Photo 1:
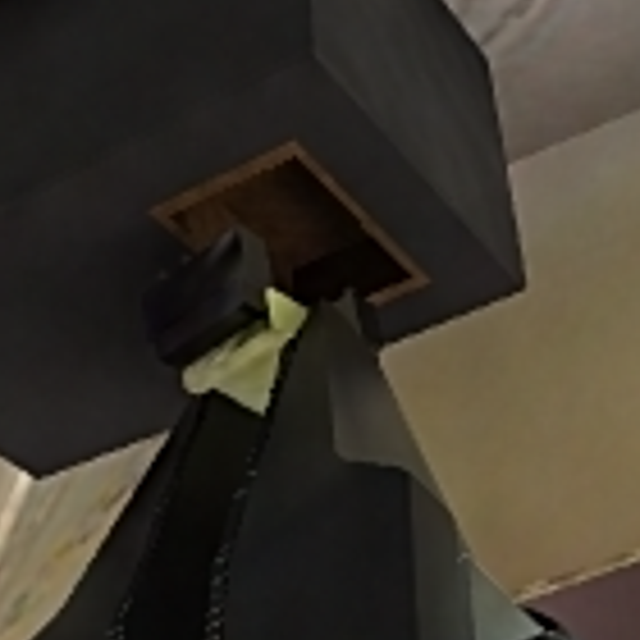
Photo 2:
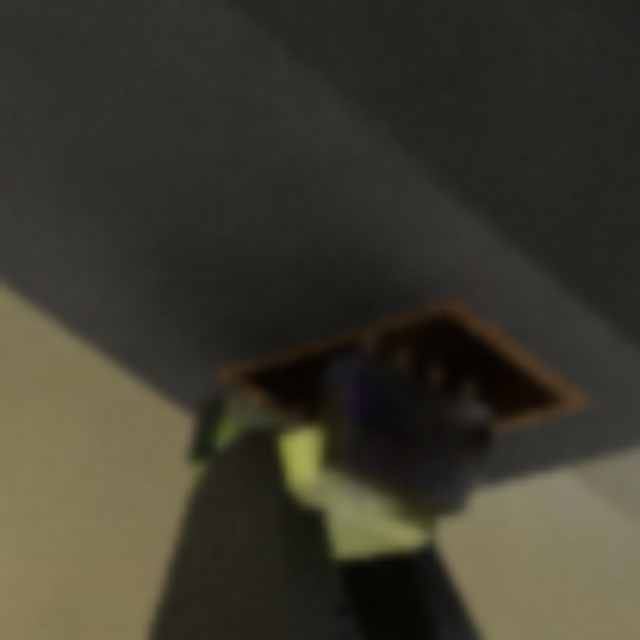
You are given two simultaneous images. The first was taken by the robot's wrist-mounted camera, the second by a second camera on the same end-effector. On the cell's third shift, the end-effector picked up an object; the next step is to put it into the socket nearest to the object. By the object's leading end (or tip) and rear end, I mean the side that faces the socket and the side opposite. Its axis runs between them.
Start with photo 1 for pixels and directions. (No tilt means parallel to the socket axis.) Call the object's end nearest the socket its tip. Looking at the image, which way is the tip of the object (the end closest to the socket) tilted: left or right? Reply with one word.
left

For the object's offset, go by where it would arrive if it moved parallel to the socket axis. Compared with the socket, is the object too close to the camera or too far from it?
Too far

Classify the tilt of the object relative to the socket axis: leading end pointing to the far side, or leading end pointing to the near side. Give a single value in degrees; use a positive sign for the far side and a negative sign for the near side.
-1

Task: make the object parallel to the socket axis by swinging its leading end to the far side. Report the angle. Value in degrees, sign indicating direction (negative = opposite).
1

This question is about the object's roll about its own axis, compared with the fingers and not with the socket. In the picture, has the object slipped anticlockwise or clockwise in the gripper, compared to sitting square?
anticlockwise

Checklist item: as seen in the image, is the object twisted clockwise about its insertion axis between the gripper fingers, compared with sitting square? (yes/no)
No

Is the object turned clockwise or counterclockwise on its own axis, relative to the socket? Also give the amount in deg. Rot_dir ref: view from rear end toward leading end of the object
8° counterclockwise
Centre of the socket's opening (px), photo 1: (294, 247)
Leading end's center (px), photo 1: (257, 281)
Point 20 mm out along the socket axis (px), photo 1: (302, 465)
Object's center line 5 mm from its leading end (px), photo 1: (266, 332)
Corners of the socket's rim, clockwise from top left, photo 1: (168, 216), (294, 156), (413, 277), (294, 326)
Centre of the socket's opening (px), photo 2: (400, 390)
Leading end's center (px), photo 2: (350, 381)
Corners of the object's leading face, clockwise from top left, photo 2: (230, 377), (369, 332), (476, 383), (333, 425)
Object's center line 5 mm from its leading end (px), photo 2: (334, 454)
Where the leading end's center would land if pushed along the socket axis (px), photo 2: (354, 362)
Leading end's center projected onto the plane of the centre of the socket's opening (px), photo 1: (257, 268)

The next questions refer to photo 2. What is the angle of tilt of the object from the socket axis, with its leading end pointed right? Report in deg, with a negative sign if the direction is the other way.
-1

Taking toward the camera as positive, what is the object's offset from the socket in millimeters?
2.3 mm

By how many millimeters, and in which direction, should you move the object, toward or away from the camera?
2.3 mm away from the camera
